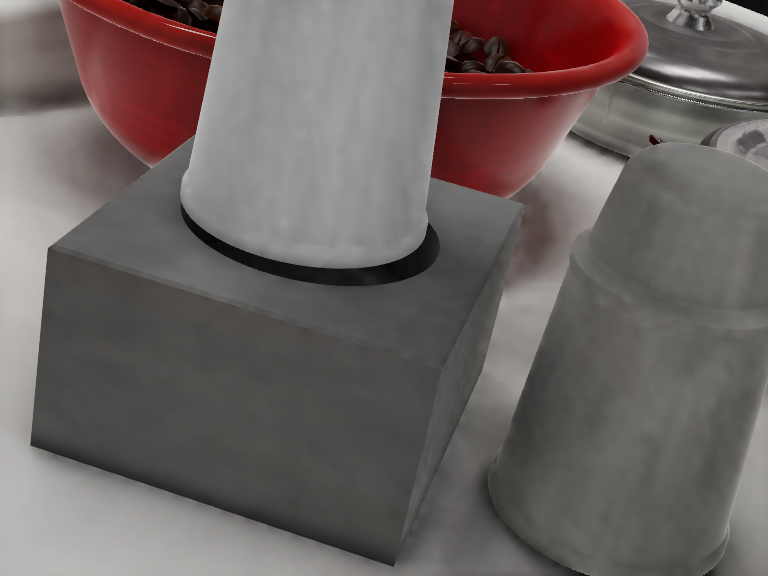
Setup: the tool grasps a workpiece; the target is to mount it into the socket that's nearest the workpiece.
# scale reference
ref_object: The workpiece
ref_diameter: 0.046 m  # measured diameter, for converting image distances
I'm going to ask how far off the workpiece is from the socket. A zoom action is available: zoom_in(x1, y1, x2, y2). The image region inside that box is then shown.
zoom_in(100, 0, 560, 460)
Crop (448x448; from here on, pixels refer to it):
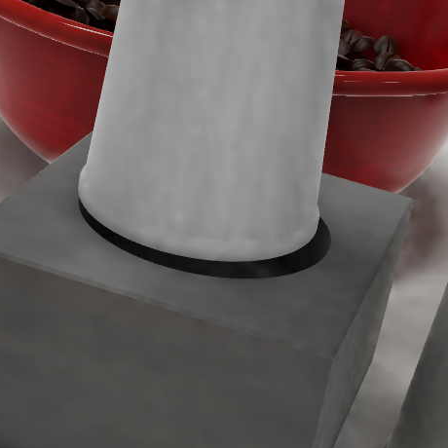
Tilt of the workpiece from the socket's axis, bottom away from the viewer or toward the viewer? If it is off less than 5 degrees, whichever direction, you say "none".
none
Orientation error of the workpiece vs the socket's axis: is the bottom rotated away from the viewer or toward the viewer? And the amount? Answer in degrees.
0 degrees
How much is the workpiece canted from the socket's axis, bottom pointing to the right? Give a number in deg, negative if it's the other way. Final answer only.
0
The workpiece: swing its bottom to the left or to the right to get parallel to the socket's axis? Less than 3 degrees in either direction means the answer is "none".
none
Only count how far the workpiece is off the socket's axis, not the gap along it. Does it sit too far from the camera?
Yes.
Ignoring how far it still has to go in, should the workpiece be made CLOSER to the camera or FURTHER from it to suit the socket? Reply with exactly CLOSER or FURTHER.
CLOSER
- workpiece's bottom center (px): (198, 205)
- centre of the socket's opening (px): (206, 216)
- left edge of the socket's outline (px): (79, 193)
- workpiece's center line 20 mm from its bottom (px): (215, 108)
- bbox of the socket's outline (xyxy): [78, 163, 331, 278]
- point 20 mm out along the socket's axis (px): (224, 118)
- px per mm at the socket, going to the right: 5.3
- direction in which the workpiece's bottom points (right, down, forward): [-0.18, 0.87, 0.45]
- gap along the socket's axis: 0.9 mm
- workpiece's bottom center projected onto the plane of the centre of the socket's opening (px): (197, 210)
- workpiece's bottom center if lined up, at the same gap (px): (207, 212)
